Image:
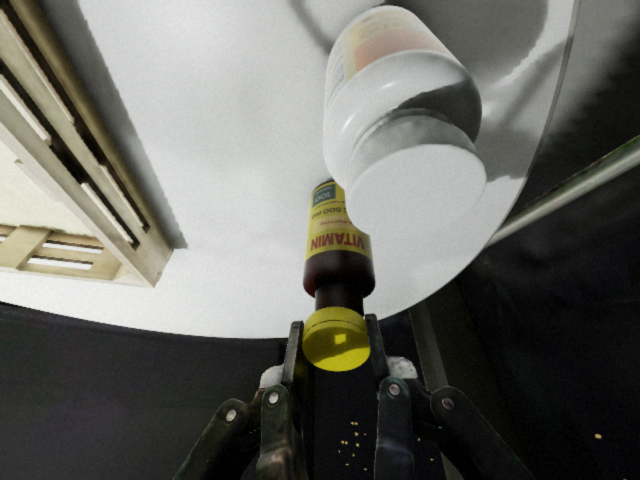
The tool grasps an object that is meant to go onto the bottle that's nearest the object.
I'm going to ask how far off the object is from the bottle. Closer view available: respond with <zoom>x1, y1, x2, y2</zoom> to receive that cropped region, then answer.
<zoom>270, 270, 380, 380</zoom>
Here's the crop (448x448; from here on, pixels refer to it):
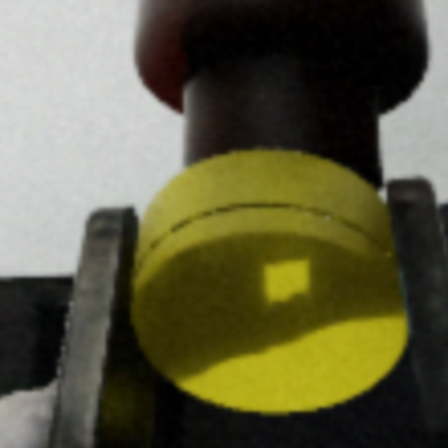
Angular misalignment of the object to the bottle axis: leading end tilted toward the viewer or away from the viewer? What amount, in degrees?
26° away
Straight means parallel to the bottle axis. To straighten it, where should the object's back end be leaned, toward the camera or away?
It should be leaned away from the camera.
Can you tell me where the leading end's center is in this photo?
[268, 245]
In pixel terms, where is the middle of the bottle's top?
[281, 185]
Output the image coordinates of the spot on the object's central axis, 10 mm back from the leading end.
[269, 302]
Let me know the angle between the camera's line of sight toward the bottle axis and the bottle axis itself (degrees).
72
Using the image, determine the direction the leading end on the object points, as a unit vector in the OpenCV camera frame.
[0.06, -0.47, 0.88]
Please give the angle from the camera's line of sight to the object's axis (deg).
49
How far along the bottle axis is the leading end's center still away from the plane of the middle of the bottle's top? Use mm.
9.2 mm
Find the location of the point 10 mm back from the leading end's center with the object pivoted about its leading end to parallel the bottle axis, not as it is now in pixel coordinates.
[269, 316]
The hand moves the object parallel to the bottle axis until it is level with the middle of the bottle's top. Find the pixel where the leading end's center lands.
[268, 185]
